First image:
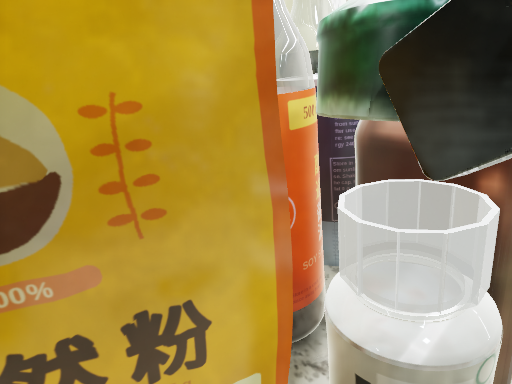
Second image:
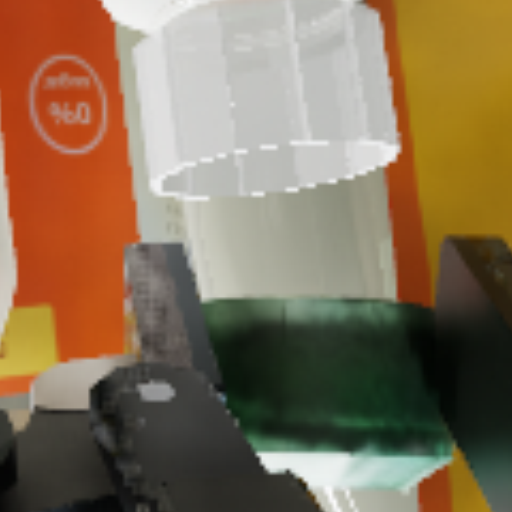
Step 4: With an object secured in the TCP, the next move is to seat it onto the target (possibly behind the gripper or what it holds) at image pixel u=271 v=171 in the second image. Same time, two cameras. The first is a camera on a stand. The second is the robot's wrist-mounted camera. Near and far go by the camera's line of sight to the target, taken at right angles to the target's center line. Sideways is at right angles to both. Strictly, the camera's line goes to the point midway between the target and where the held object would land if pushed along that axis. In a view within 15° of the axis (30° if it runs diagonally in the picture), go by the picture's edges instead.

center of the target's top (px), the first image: (411, 201)
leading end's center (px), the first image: (407, 117)
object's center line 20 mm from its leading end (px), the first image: (418, 16)
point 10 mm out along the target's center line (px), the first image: (413, 159)
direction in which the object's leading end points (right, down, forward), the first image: [0.00, 0.97, 0.26]
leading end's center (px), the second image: (292, 313)
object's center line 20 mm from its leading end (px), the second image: (295, 464)
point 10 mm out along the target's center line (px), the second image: (281, 244)
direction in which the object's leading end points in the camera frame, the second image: [0.01, -0.99, 0.15]
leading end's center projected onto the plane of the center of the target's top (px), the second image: (273, 173)
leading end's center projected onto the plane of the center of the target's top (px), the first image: (404, 200)

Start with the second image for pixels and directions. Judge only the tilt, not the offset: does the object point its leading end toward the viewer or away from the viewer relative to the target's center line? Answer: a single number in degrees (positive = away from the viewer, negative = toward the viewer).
1.3

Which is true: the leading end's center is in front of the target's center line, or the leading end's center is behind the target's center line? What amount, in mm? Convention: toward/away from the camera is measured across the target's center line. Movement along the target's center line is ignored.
behind, 2 mm

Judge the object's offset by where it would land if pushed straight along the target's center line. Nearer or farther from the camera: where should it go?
nearer

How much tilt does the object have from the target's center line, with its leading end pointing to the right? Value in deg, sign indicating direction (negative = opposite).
6.7

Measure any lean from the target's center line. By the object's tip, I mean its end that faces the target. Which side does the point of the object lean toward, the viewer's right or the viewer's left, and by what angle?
The viewer's right, 6.7°

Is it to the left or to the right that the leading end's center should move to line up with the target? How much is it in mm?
0 mm
